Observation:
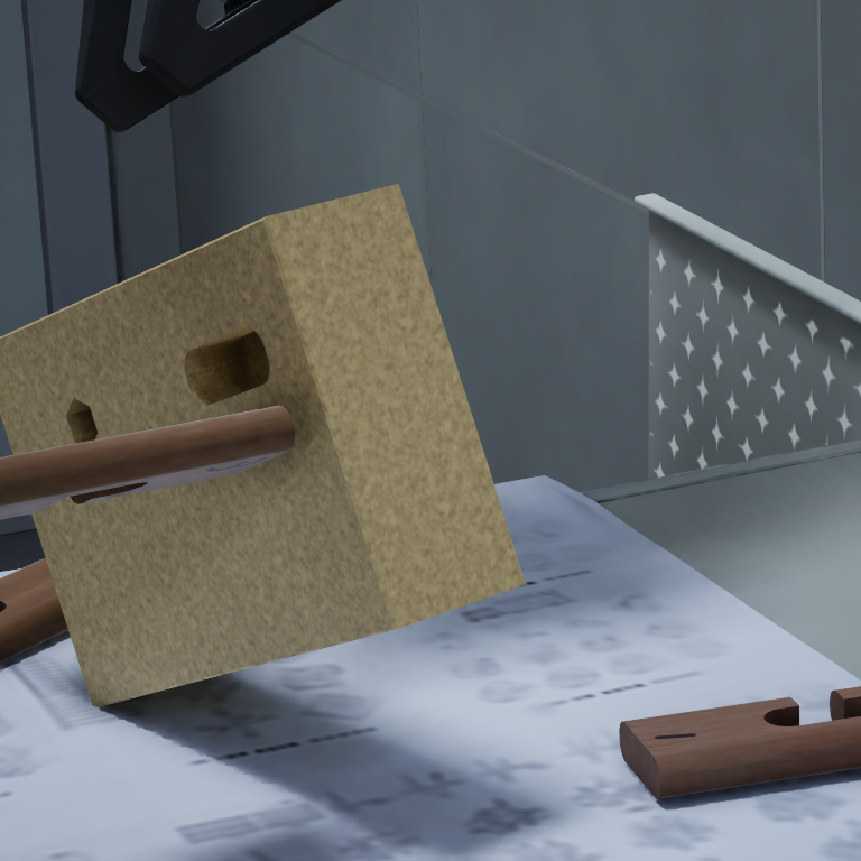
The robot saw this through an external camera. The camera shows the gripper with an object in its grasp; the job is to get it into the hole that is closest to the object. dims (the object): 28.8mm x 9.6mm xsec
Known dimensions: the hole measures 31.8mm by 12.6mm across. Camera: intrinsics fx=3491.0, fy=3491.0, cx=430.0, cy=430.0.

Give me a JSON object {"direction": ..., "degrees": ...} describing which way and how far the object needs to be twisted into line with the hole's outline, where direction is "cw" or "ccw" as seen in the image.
{"direction": "cw", "degrees": 3}
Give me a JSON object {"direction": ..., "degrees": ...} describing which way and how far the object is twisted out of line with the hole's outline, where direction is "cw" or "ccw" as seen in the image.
{"direction": "ccw", "degrees": 3}
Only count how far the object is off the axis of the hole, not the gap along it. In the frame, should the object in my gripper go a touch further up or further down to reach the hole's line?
up
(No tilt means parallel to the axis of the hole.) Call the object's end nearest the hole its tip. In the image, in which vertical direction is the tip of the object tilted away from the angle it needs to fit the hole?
Down
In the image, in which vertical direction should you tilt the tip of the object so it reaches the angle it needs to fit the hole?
Up
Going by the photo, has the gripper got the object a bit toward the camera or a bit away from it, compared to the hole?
A bit toward the camera, 14 mm.
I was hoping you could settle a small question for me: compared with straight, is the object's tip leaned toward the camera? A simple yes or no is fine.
Yes
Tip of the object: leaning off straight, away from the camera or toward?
Toward
